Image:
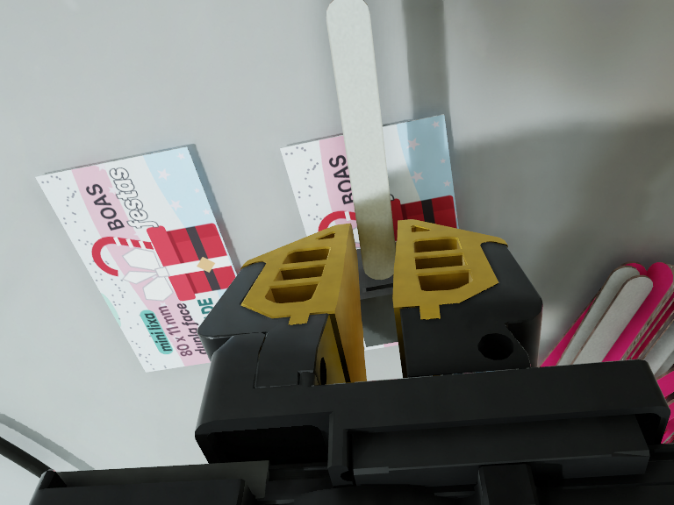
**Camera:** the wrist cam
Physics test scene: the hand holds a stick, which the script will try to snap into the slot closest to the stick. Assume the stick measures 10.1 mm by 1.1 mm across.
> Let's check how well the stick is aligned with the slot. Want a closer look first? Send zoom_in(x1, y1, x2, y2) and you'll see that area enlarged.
zoom_in(310, 190, 450, 330)
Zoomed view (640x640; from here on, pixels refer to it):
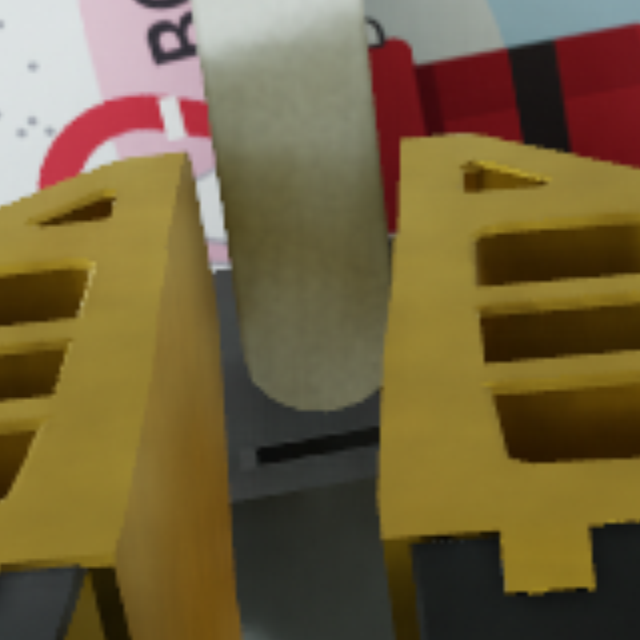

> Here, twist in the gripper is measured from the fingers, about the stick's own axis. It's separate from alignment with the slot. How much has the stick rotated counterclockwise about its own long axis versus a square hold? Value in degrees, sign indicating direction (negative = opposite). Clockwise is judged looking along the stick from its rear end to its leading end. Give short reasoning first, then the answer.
Across its leading end, its midline runs from [274, 412] to [383, 399]
Square in the fingers, that would run from [274, 410] to [383, 401]
So it's rolled about 3° counterclockwise
So: 3

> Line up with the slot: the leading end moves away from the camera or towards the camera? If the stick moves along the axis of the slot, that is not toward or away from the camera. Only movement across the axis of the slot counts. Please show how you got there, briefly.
Leading end at [328, 406], slot at [335, 443]
Gap along the axis ≈ 5.0 mm
Pushed straight in, it lands at [342, 464]
Its miss has a component of 22.2 px towards the camera
Scale that way ≈ 9.54 px/mm
Offset = 22.2 / 9.54 = 2.3 mm
So: away
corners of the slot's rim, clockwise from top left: [255, 448], [413, 419], [416, 437], [256, 466]
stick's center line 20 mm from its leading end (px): [295, 149]
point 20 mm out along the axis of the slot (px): [280, 202]
